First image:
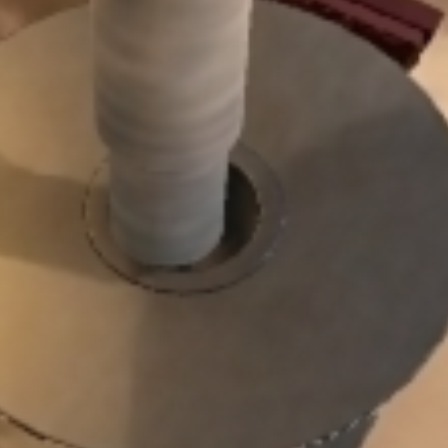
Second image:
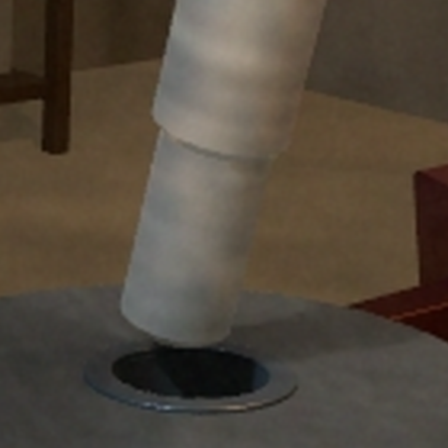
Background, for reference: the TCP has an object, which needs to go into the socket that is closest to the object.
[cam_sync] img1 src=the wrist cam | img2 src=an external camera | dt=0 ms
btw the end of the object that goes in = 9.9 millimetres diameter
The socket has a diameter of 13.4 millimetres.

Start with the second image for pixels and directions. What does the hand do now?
Swing the object's upper end 9.6° left and 7.8° farther from the camera, pivoting on its lower end. Move the object 1.8 mm right and 3.4 mm closer to the camera. Then guide it straight in.
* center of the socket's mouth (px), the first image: [184, 209]
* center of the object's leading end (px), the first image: [166, 230]
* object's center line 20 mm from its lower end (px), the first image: [168, 111]
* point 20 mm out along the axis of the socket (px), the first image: [188, 131]
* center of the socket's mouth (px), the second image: [191, 371]
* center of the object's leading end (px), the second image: [173, 326]
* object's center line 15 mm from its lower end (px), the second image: [210, 170]
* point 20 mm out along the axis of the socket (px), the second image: [203, 145]
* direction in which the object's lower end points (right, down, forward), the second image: [-0.24, 0.87, 0.44]
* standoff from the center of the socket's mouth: 2.9 mm
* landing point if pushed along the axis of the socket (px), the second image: [171, 357]
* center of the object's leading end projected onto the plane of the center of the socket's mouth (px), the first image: [166, 239]

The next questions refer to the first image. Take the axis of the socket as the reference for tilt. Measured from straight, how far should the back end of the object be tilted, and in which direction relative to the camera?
12.4°, toward the camera

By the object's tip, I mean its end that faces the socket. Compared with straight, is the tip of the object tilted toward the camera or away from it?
The tip is tilted 12.4° toward the camera.
